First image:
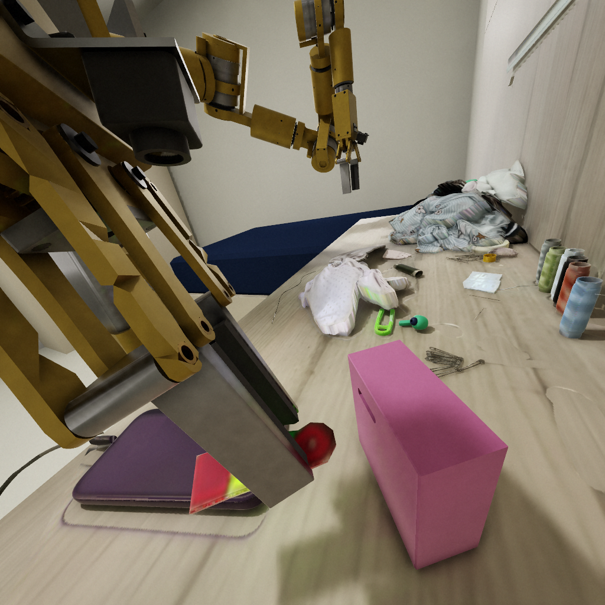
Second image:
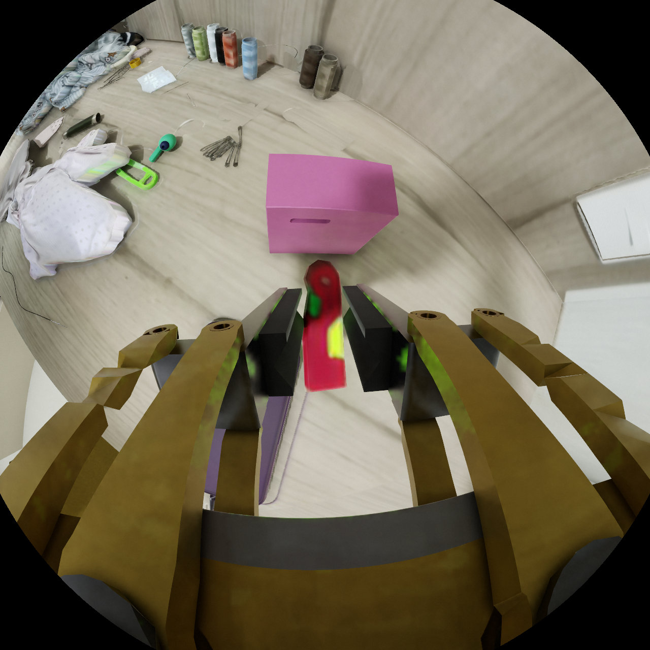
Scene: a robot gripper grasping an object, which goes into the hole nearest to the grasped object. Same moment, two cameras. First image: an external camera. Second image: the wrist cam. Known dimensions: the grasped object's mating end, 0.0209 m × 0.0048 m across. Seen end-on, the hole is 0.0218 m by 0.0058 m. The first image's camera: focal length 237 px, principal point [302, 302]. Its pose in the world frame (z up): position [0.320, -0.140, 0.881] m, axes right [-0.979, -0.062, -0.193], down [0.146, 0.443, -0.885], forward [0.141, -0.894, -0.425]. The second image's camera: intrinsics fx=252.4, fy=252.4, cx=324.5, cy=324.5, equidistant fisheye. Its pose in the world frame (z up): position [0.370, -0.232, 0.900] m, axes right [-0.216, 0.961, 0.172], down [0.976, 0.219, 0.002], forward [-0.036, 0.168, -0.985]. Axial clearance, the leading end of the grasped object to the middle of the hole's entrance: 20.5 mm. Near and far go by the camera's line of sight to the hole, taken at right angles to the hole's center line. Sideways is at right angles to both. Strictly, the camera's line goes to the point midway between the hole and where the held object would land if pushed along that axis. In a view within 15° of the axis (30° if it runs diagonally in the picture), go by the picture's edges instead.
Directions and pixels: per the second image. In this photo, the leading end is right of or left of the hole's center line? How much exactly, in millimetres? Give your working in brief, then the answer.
Leading end at [321, 260], hole at [310, 220]
Gap along the axis ≈ 20.5 mm
Pushed straight in, it lands at [320, 226]
Its miss has a component of 10.3 px right
Scale that way ≈ 1.82 px/mm
Offset = 10.3 / 1.82 = 5.7 mm
Final answer: right, 5.7 mm
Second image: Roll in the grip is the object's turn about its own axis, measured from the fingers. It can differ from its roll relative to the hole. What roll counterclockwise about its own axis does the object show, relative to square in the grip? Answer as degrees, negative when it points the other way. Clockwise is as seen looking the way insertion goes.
-21
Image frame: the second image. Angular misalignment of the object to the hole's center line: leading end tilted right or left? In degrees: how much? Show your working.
Leading end at [321, 260]
50 mm back along its center line: [325, 351]
If it were straight, that would be at [324, 352]
The difference has a component of 1.3 px right
At about 1.85 px/mm, that's 1.3 / 1.85 = 0.7 mm
Its back end leans asin(0.7 / 50) = 1° that way, so its leading end points left
Final answer: left, 1°
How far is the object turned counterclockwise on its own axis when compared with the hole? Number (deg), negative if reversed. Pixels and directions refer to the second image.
-11
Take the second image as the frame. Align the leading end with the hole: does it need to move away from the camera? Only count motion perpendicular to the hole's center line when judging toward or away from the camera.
no
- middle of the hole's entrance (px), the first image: [366, 404]
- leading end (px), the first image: [334, 436]
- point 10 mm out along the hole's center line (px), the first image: [348, 410]
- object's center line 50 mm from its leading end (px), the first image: [237, 469]
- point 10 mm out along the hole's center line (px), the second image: [310, 238]
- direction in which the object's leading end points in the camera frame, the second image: [-0.04, -1.00, -0.02]
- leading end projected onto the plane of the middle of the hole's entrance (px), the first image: [372, 424]
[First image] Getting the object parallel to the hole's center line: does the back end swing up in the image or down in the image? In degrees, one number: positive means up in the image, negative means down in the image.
1
